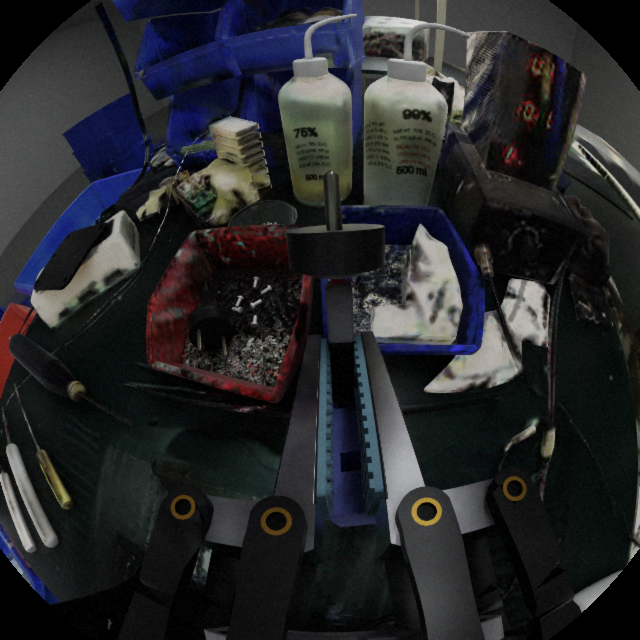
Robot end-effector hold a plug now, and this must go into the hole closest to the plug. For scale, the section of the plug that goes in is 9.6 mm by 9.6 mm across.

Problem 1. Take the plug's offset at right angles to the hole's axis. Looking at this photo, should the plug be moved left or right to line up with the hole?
It should be moved right.

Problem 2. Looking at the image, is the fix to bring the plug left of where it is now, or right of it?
The fix is to bring it right.

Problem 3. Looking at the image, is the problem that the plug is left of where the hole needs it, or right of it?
It's left of it.

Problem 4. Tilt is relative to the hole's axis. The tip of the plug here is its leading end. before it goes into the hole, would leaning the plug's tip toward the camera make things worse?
yes

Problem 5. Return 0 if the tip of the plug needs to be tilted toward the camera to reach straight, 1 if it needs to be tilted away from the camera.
1

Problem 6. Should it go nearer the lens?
No

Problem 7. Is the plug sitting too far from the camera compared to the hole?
No

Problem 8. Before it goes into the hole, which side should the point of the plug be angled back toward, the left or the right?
It should be angled back toward the right.

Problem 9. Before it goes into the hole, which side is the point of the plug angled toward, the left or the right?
It's angled toward the left.

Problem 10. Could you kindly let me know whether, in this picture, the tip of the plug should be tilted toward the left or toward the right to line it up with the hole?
The tip should be tilted toward the right.
